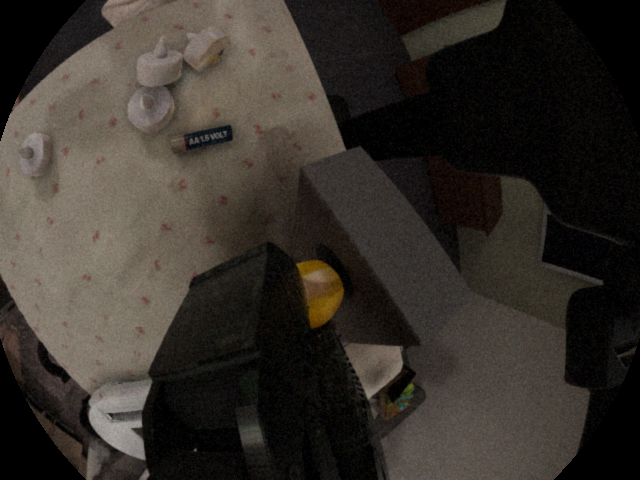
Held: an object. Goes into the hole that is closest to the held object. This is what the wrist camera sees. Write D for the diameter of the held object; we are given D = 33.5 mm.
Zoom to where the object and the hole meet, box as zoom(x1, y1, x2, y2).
zoom(290, 190, 430, 330)
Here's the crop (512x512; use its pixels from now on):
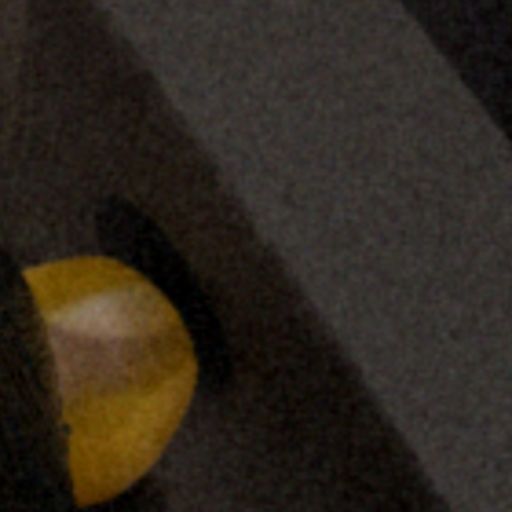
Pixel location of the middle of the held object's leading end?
[160, 311]
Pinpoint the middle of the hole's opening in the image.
[159, 300]
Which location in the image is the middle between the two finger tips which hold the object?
[24, 378]
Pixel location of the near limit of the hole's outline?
[196, 278]
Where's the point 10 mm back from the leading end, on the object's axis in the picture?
[106, 351]
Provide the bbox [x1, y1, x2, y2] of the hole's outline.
[95, 194, 232, 401]
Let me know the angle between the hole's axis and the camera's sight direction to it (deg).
72
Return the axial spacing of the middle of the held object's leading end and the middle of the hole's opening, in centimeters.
0.4
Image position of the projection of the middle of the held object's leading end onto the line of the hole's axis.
[139, 313]
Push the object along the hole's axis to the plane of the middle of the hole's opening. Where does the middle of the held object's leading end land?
[183, 297]
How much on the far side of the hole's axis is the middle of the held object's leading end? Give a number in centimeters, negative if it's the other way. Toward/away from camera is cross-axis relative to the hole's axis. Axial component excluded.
-1.0
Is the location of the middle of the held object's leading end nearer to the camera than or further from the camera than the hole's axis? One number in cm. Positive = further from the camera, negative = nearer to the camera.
-1.0
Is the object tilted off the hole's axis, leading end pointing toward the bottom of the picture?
No
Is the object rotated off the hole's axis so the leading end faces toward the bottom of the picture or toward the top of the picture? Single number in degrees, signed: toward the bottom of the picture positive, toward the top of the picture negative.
-6
